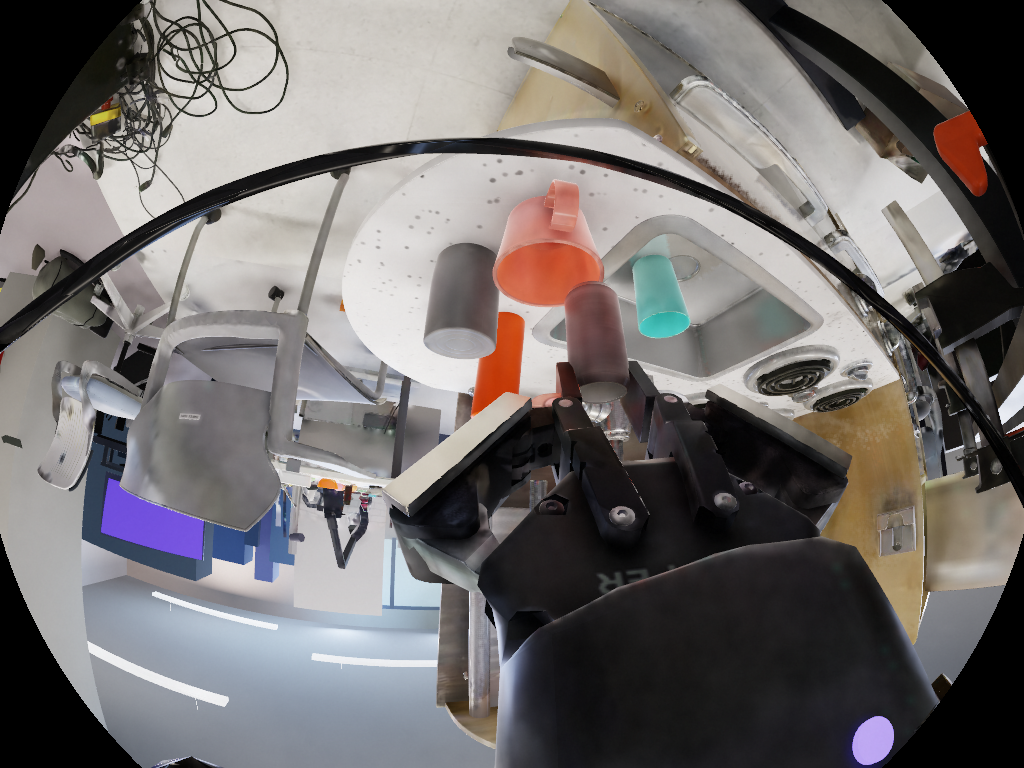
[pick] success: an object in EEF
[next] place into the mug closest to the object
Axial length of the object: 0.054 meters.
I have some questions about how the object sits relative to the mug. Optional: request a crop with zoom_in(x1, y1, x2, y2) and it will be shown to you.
zoom_in(370, 180, 680, 490)
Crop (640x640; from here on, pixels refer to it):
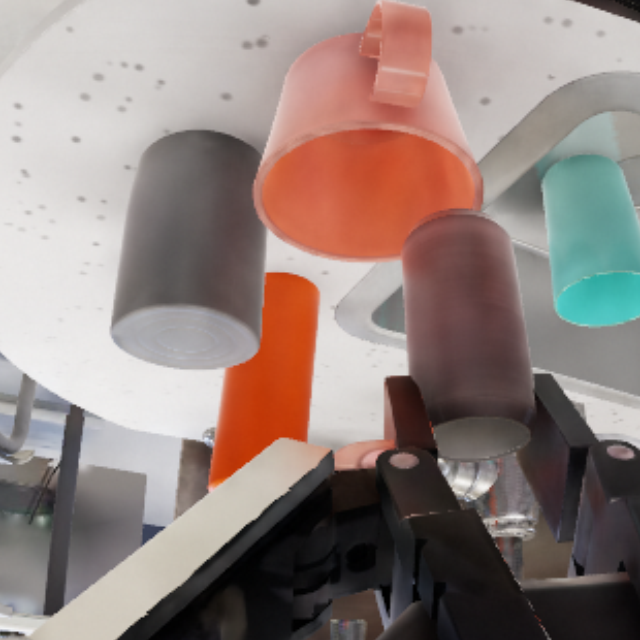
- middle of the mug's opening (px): [368, 201]
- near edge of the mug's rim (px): [358, 130]
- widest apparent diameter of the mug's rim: 213 px
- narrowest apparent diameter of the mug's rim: 129 px
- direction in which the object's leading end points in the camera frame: [0.03, -0.90, 0.44]
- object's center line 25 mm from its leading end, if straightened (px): [463, 329]
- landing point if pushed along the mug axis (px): [452, 204]
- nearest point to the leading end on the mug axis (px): [369, 237]

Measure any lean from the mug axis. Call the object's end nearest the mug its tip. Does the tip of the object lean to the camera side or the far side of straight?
It leans to the far side, by 5°.

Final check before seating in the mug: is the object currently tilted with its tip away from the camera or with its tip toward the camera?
It is tilted with its tip 5° away from the camera.

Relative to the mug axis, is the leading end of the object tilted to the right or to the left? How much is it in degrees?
1° left

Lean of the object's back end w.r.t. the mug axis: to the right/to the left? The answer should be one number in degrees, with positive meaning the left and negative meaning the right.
-1
